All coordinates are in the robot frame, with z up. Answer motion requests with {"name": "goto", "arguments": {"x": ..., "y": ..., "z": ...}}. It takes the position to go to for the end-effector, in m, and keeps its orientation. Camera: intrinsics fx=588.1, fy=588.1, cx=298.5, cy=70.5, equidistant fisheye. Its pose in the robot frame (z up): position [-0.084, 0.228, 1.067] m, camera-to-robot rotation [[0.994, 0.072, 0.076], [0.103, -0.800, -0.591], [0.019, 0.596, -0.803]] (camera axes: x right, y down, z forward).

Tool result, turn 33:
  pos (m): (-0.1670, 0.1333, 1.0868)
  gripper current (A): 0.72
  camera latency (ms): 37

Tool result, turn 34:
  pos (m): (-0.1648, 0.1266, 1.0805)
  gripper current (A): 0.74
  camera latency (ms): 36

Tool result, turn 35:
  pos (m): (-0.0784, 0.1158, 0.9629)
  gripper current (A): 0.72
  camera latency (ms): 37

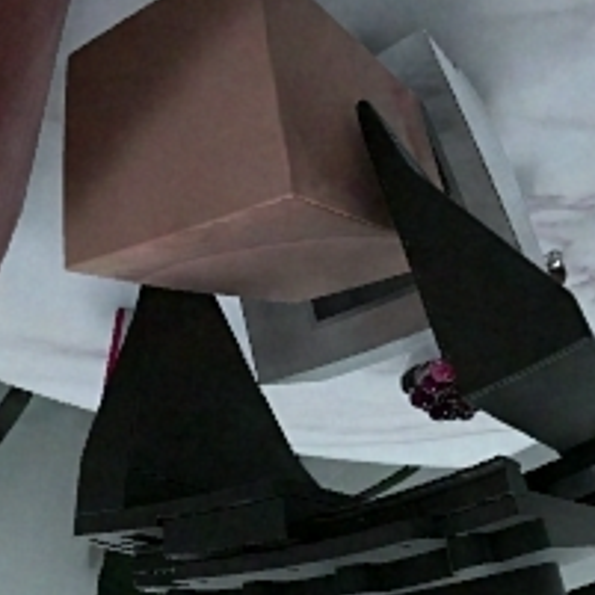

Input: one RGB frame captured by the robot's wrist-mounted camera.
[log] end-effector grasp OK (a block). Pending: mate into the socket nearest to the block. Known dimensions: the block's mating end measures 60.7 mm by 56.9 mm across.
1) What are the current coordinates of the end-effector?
(-0.0784, 0.1158, 0.9629)
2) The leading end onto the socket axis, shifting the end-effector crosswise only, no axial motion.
{"name": "goto", "arguments": {"x": -0.0792, "y": 0.1140, "z": 0.9651}}
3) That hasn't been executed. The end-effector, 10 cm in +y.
{"name": "goto", "arguments": {"x": -0.0784, "y": 0.2158, "z": 0.9629}}
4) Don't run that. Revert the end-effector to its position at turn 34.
{"name": "goto", "arguments": {"x": -0.1648, "y": 0.1266, "z": 1.0805}}
